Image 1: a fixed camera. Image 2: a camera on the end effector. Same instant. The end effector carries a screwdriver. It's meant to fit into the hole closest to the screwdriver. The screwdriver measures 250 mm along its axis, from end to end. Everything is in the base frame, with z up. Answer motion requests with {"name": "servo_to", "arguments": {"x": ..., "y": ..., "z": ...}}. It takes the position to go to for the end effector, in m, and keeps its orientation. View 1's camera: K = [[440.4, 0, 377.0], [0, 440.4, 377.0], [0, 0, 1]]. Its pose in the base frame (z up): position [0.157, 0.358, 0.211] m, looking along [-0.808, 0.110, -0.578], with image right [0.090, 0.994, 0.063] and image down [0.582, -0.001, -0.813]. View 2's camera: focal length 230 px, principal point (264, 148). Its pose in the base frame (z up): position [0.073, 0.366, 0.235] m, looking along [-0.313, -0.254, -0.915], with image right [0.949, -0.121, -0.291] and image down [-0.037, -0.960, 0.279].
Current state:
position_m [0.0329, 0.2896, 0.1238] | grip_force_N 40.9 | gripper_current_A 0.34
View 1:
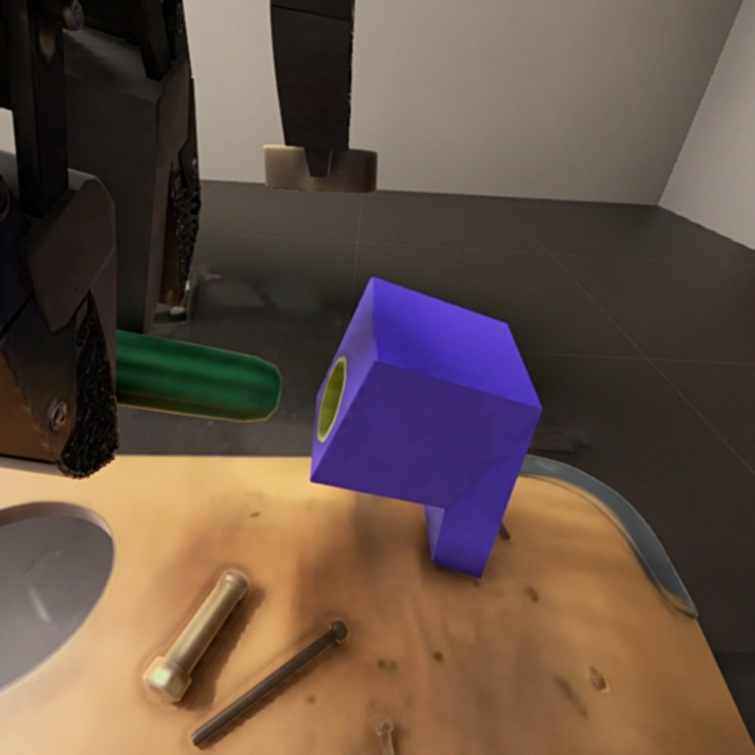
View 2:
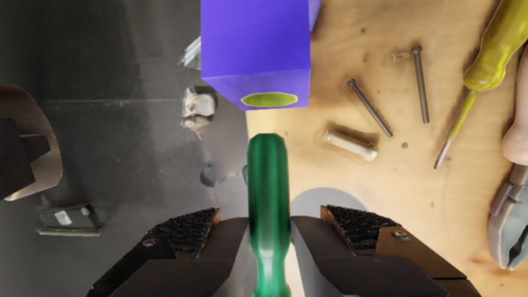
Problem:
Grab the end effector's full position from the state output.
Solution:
[0.0329, 0.2896, 0.1238]

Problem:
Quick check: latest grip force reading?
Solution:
40.9 N

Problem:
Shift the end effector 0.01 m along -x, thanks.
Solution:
{"name": "servo_to", "arguments": {"x": 0.0229, "y": 0.2896, "z": 0.1238}}
